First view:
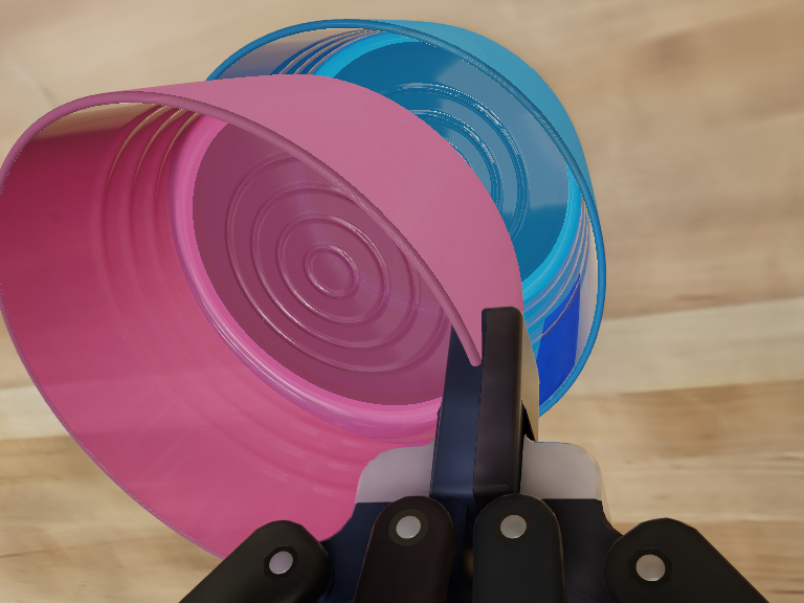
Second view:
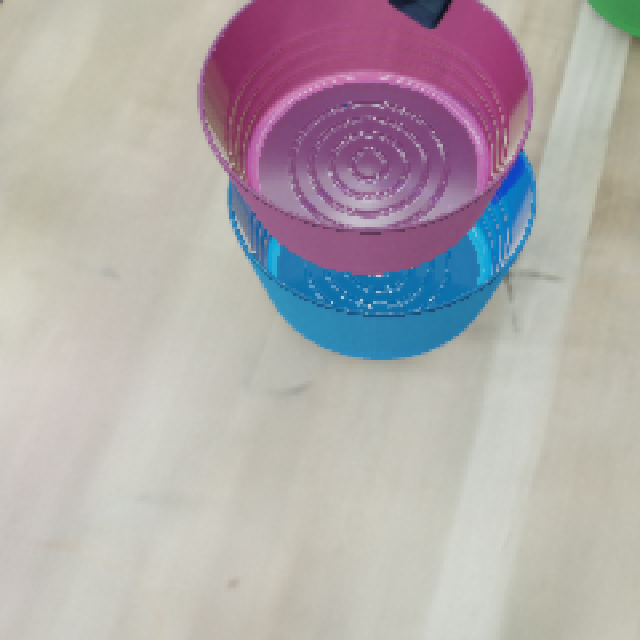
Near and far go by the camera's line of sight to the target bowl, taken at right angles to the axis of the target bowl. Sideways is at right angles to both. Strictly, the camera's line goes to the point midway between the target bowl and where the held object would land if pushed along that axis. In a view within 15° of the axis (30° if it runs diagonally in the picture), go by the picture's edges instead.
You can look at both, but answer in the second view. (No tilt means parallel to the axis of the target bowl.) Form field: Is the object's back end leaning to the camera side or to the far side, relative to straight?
The back end leans 6° to the camera side.
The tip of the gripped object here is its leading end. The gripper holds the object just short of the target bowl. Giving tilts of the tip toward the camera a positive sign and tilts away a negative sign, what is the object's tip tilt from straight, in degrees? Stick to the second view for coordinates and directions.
-6°
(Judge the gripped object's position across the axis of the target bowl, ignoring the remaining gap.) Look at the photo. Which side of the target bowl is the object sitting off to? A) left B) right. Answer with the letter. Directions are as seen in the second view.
A
